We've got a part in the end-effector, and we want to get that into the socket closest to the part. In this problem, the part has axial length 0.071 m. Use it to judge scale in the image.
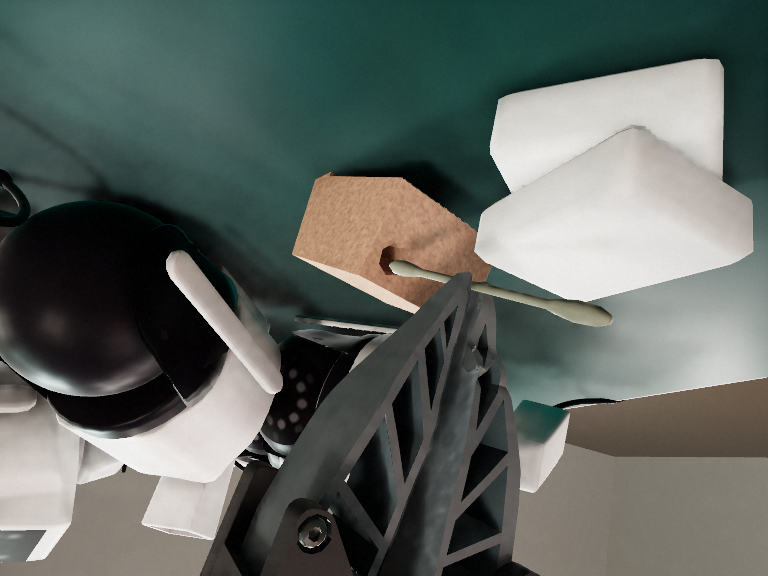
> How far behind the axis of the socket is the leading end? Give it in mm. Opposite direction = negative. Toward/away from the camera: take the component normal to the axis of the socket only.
-5.8
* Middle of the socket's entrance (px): [393, 259]
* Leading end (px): [392, 265]
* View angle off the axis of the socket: 35 deg
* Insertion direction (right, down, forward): [-0.54, -0.18, 0.82]
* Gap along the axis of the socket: 8.4 mm
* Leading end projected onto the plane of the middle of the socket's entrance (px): [376, 261]
